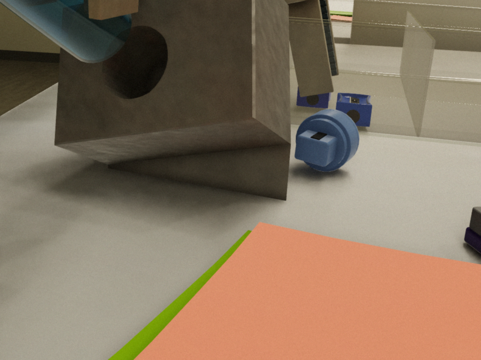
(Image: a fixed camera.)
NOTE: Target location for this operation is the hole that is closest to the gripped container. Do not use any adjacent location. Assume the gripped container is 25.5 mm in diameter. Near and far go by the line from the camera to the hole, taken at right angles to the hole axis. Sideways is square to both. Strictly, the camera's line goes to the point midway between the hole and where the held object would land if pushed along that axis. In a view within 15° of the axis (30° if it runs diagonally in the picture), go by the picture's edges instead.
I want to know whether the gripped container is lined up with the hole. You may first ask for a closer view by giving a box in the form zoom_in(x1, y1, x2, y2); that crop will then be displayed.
zoom_in(50, 0, 220, 170)
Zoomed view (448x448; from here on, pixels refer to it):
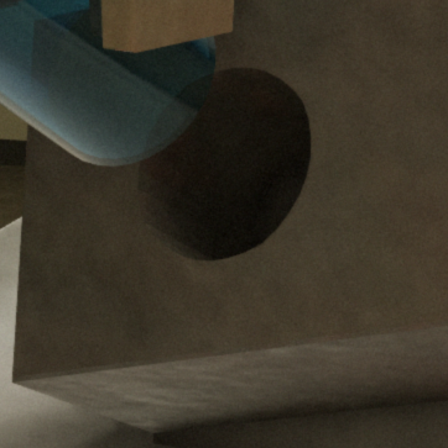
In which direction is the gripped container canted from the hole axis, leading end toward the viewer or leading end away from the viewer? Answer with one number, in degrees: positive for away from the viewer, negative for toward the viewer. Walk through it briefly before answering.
Leading end at (127, 72)
10 mm back along its center line: (84, 38)
If it were straight, that would be at (78, 40)
The difference has a component of 3.9 px toward the viewer
At about 6.03 px/mm, that's 3.9 / 6.03 = 0.6 mm
Its rear end leans asin(0.6 / 10) = 3° that way, so its leading end points away from the viewer
So: 3
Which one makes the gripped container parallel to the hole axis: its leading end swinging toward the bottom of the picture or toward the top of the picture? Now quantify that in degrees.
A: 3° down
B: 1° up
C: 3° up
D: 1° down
C
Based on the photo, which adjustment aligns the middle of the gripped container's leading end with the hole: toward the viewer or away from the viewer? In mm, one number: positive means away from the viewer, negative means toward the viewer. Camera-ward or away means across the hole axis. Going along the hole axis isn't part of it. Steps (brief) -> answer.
Leading end at (127, 72), hole at (222, 163)
Gap along the axis ≈ 22.6 mm
Pushed straight in, it lands at (223, 136)
Its miss has a component of 13.2 px away from the viewer
Scale that way ≈ 5.63 px/mm
Offset = 13.2 / 5.63 = 2.3 mm
So: -2.3
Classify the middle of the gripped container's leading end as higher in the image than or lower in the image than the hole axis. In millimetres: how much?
Higher, 3.2 mm
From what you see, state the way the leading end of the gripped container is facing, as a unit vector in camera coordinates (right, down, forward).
[0.32, 0.20, 0.92]
